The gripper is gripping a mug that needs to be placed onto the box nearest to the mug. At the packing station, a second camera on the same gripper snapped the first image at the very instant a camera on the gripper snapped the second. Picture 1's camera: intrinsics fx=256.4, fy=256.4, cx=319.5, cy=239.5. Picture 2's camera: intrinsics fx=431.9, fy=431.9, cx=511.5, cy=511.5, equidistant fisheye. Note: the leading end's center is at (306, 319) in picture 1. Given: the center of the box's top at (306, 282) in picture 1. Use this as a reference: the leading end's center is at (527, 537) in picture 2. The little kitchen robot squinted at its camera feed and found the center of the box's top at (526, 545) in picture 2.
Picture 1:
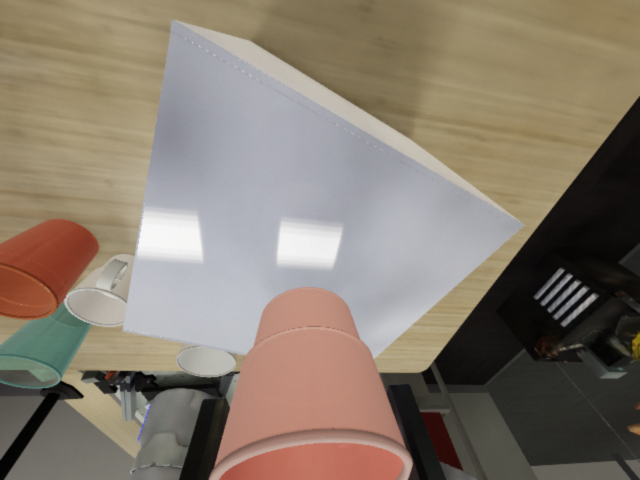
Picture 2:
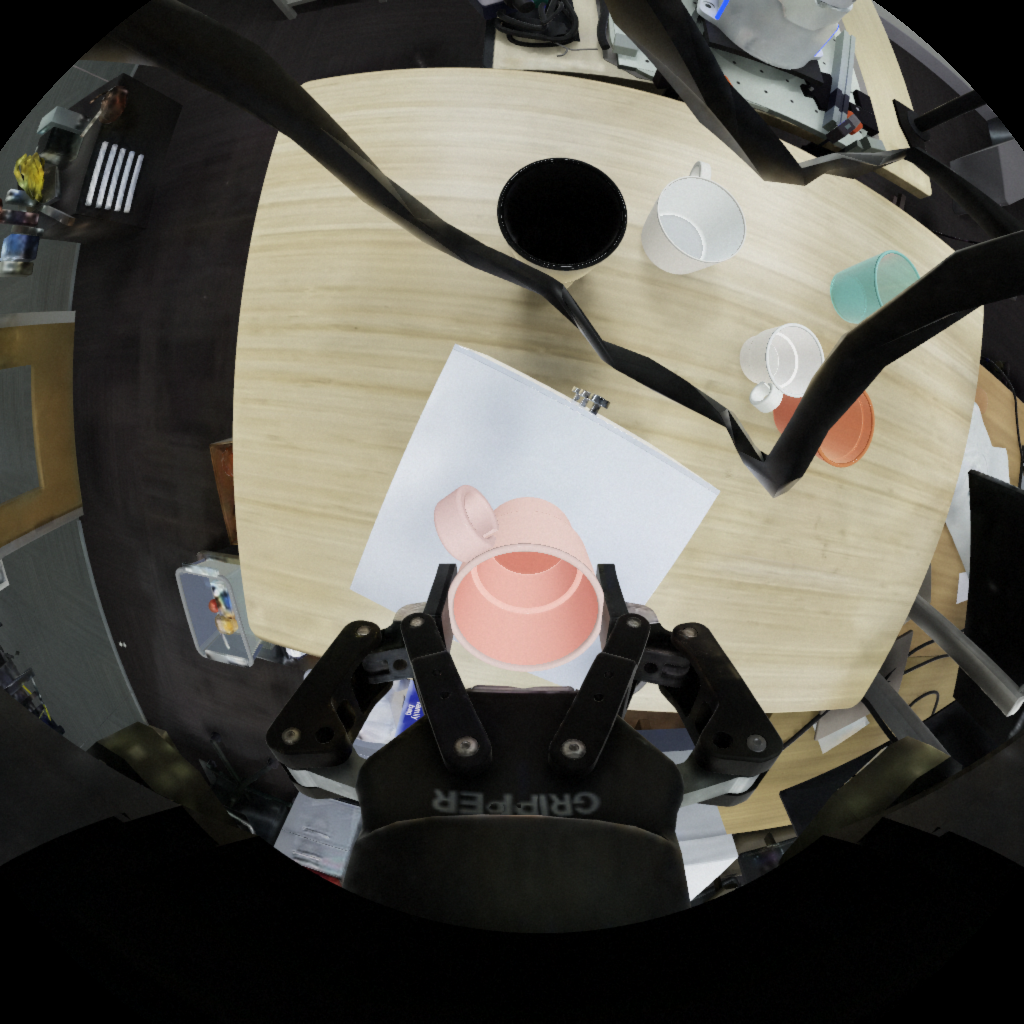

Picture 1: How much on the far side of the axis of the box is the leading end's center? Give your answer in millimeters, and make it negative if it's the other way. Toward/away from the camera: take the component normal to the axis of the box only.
10.9
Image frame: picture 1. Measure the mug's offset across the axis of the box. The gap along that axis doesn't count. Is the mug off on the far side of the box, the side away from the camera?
Yes
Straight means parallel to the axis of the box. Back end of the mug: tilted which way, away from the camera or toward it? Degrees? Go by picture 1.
Toward the camera, 5.4°
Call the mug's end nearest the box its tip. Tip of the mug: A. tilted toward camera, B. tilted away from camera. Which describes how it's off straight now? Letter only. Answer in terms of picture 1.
B
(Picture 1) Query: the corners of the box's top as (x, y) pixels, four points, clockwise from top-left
(170, 17), (526, 224), (354, 376), (121, 331)
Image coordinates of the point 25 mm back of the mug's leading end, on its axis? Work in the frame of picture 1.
(308, 363)
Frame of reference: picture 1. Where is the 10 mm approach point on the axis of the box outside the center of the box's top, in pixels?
(307, 296)
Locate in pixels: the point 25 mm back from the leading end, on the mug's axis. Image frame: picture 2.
(527, 562)
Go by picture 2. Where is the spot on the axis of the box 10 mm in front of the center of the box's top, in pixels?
(525, 552)
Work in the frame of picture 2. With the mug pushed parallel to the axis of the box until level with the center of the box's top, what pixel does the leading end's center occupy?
(528, 526)
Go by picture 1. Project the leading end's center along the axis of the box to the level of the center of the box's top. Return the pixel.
(305, 296)
